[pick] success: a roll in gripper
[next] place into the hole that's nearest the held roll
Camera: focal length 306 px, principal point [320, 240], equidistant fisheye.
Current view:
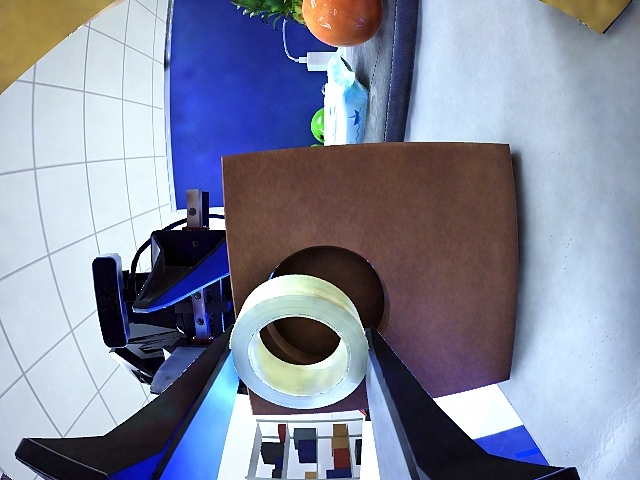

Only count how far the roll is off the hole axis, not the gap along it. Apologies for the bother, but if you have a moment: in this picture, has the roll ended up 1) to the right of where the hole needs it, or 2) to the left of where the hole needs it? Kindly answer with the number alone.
2
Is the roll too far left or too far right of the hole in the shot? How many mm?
Left, 10 mm
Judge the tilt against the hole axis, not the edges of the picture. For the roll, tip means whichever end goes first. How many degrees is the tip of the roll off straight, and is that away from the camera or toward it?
10.1°, toward the camera
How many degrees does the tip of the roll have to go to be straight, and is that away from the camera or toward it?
10.1°, away from the camera
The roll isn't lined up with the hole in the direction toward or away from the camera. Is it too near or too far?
Too far
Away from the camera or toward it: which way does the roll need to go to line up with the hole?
toward
